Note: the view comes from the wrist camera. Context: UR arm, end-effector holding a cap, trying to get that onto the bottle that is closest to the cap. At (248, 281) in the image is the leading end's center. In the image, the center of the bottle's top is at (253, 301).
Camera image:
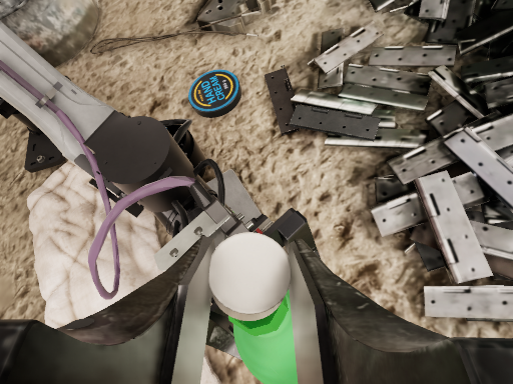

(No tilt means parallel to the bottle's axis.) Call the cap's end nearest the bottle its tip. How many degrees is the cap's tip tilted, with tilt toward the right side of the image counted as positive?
-16°

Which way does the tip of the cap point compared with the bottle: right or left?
Left

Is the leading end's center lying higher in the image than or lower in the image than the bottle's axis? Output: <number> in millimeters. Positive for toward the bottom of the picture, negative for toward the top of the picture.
-6.0

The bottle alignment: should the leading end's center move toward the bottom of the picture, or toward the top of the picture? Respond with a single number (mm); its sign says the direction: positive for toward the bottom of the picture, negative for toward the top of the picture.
6.0
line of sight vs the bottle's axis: 17 degrees
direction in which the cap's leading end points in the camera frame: [-0.04, 0.47, 0.88]
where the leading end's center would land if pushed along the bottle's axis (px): (253, 285)
